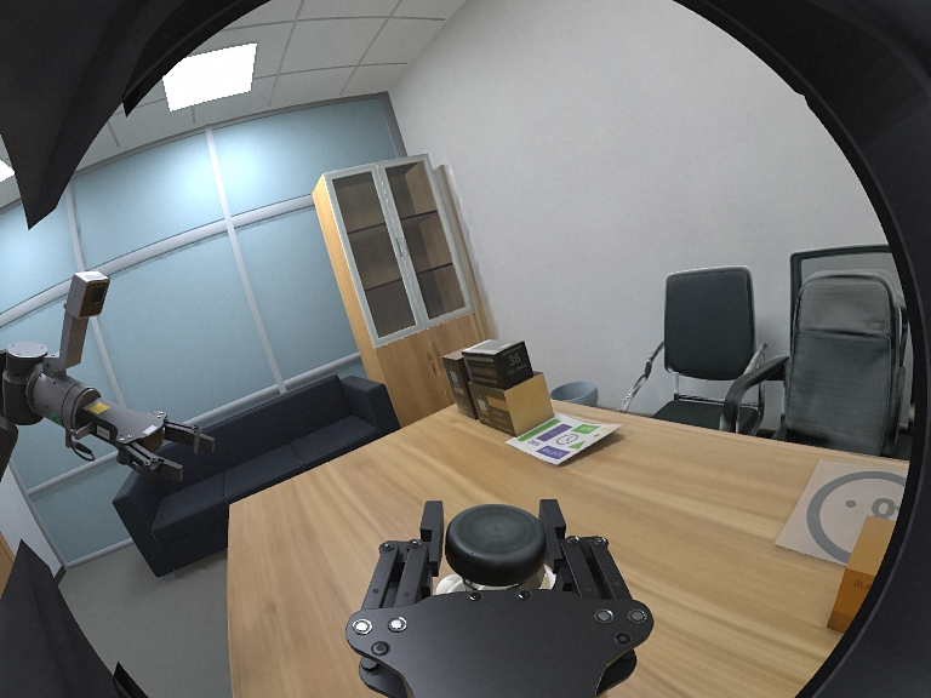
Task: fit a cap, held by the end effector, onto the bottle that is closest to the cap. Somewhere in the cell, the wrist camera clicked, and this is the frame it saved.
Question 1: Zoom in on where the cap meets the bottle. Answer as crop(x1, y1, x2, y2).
crop(420, 490, 570, 640)
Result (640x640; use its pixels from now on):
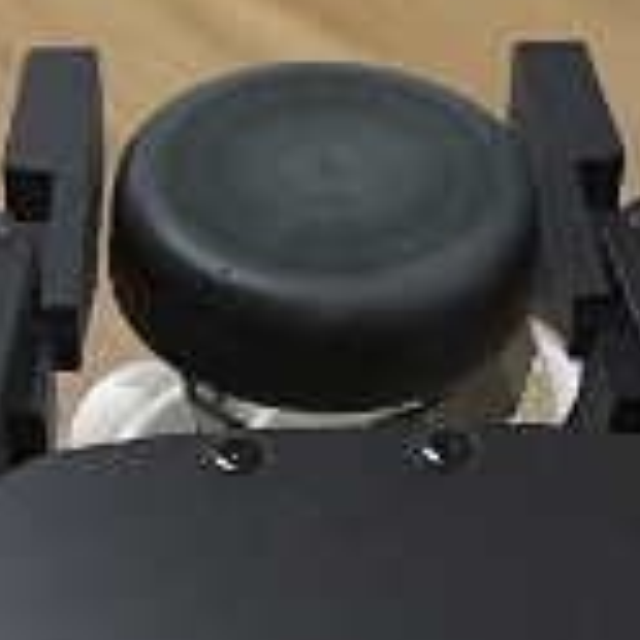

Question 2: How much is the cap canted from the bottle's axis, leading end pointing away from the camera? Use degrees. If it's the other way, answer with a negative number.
6

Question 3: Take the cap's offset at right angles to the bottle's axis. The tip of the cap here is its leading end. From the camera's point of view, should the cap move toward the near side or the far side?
Toward the far side.

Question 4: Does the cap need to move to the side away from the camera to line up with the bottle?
Yes

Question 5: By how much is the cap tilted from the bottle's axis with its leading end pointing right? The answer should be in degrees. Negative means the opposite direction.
-18
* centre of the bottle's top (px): [346, 318]
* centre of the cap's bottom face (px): [322, 267]
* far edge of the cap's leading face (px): [284, 141]
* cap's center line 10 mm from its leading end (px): [329, 190]
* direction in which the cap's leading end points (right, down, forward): [-0.03, 0.97, 0.25]
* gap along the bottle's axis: 8.7 mm
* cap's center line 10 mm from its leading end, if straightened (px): [295, 191]
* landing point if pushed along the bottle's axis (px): [345, 330]
